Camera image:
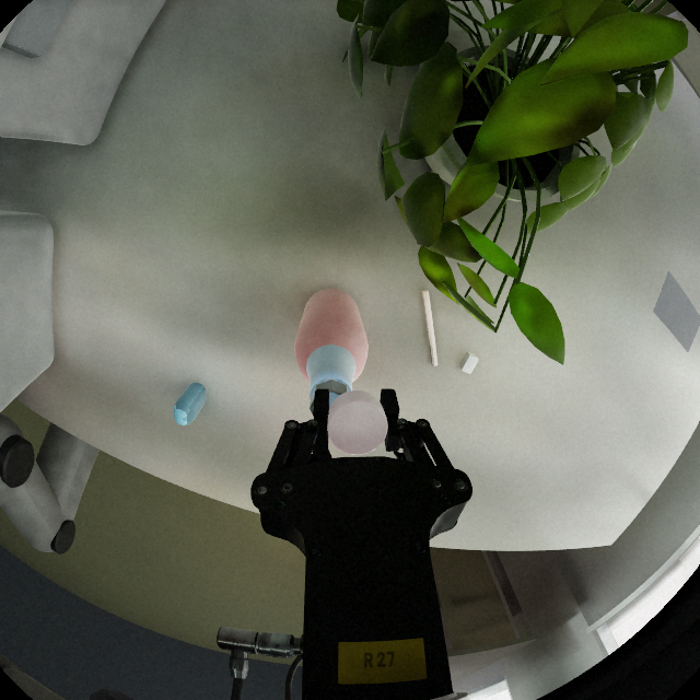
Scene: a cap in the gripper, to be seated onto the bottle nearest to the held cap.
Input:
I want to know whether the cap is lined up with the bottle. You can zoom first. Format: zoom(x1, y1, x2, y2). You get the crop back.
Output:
zoom(300, 350, 450, 500)
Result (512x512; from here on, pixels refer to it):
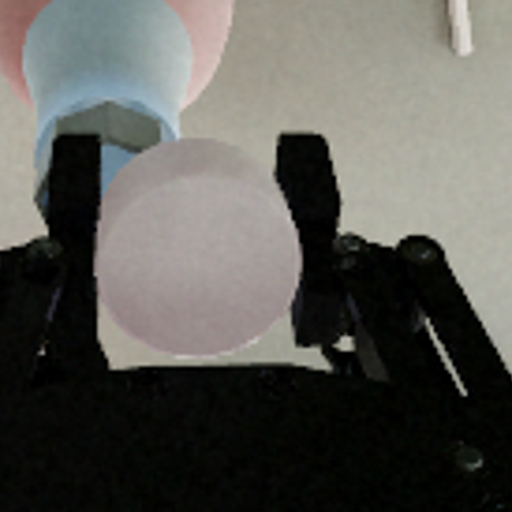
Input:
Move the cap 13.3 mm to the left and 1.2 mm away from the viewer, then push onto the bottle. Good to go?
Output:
No. Swing the cap's back end 11° away from the viewer, pivoting on its leading end. Then make that move, and guide it straight on.
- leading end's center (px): [192, 228]
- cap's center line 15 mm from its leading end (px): [198, 267]
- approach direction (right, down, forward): [-0.05, -0.36, 0.93]
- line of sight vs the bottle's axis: 32°
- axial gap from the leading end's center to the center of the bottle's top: 11.6 mm
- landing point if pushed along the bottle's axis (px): [187, 190]
